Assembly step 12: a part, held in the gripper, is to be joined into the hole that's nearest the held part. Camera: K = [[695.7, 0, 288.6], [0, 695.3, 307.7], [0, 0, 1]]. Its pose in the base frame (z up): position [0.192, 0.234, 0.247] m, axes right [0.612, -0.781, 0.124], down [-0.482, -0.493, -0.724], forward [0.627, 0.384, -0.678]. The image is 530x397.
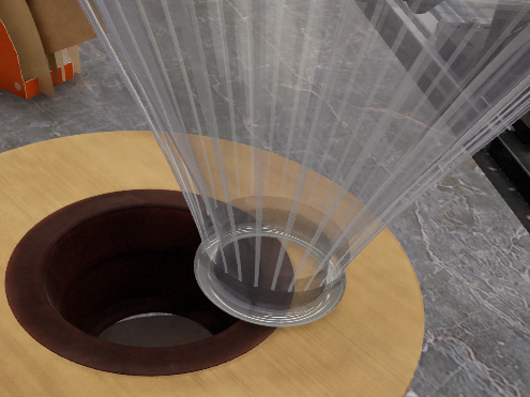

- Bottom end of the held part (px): (270, 274)
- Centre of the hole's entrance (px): (155, 268)
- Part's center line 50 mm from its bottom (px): (311, 58)
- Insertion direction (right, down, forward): [-0.12, 0.72, 0.68]
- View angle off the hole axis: 50°
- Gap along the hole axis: 1 mm
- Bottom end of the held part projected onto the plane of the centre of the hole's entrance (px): (269, 279)

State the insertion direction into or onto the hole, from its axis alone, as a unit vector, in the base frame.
[0.00, 0.00, -1.00]

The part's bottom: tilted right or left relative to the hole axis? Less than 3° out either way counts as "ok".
ok

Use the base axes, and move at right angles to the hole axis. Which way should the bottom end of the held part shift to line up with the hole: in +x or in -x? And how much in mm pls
-x, 16 mm

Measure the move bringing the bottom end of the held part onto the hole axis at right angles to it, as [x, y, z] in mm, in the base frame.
[-15.6, 19.8, 0.0]

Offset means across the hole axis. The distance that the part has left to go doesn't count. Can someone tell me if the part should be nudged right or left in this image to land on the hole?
It should be nudged left.

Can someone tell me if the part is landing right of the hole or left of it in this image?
It's landing right of it.

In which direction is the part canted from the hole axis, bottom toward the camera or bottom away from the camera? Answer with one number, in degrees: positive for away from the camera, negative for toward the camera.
1

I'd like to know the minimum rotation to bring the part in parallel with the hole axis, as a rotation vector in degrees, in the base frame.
[-2, -1, 0]
